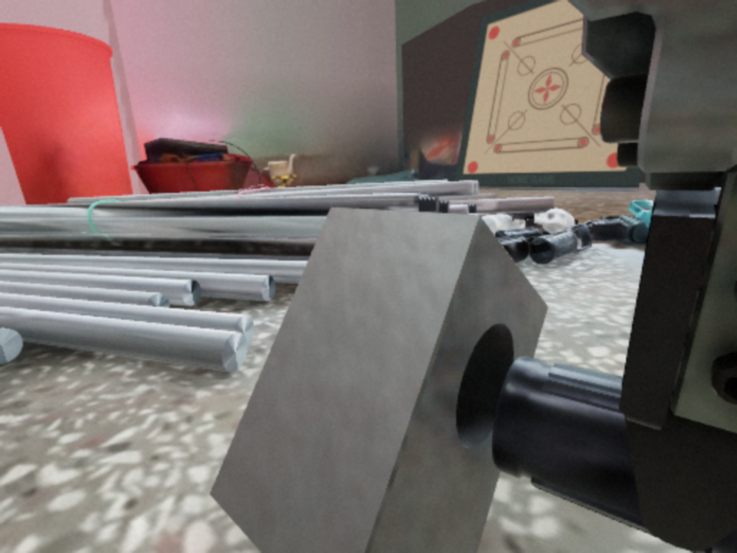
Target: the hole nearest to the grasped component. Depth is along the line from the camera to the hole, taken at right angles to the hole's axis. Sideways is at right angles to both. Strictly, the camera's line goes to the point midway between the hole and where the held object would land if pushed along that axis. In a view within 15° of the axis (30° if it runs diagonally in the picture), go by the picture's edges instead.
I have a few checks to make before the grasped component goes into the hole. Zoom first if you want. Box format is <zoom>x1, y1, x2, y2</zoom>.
<zoom>380, 270, 650, 540</zoom>
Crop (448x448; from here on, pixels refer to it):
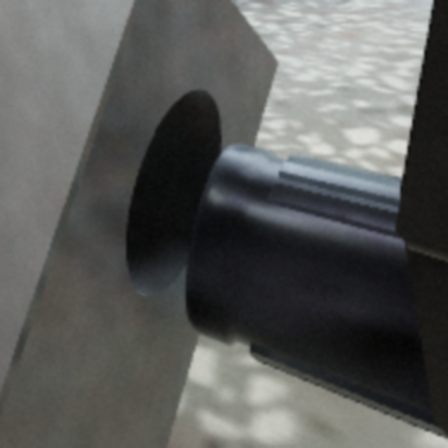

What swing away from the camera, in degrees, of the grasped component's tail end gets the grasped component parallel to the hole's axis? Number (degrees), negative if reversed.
-4

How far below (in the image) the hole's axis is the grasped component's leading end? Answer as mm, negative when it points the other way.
4

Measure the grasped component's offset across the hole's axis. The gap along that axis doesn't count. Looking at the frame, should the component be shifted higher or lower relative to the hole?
Higher

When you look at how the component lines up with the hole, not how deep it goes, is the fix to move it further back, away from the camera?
No

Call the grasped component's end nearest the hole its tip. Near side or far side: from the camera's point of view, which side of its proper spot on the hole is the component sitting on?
Far side

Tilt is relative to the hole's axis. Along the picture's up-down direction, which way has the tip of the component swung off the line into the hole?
Downward
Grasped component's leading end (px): (218, 235)
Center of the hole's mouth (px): (179, 191)
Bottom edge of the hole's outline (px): (147, 296)
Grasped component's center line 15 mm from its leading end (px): (333, 271)
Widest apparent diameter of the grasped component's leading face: 194 px
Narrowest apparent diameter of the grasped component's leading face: 49 px
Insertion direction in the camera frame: [-0.74, -0.15, 0.66]
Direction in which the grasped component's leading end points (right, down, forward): [-0.79, -0.11, 0.60]
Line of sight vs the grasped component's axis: 76°
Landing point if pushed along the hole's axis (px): (197, 227)
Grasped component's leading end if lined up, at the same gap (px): (201, 200)
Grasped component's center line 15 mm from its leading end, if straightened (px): (330, 279)
